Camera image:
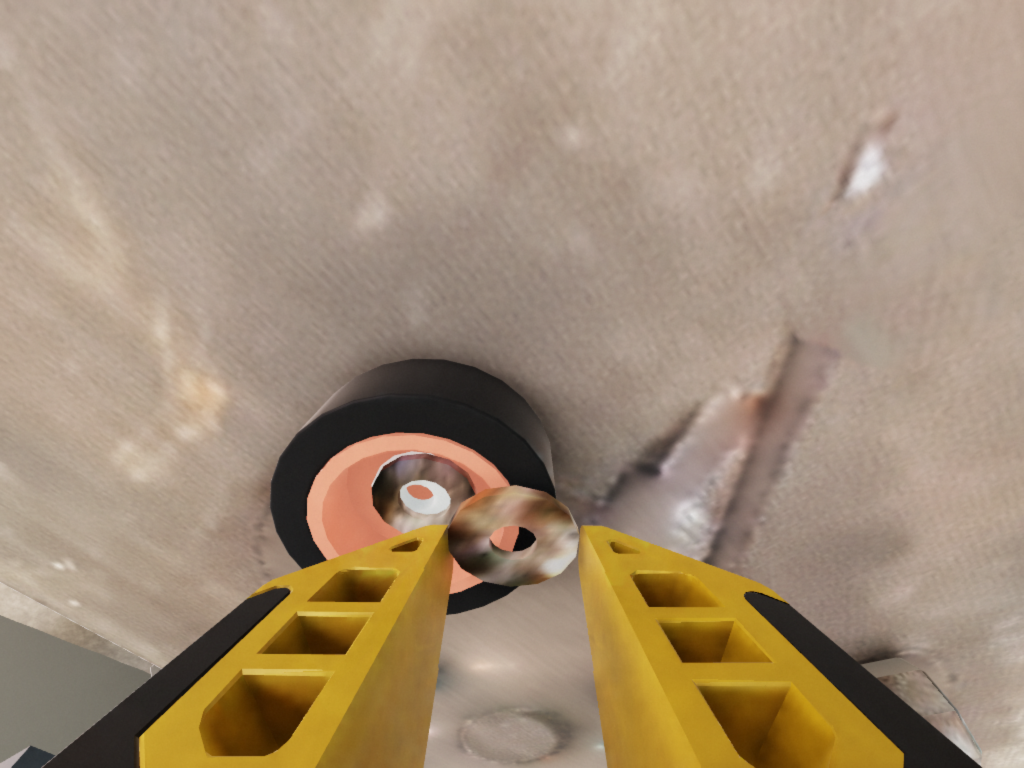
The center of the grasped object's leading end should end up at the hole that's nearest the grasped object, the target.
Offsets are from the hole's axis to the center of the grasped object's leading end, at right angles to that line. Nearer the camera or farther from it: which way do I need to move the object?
Farther from it.
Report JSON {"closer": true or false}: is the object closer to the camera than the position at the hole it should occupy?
{"closer": true}
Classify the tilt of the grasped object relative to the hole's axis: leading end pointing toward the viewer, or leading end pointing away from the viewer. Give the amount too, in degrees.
0°
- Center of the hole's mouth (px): [413, 526]
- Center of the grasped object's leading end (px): [513, 535]
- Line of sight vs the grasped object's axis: 48°
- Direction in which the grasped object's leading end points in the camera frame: [0.01, -0.44, 0.90]
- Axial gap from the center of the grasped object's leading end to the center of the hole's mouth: 2 mm
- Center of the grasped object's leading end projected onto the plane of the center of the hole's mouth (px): [513, 527]
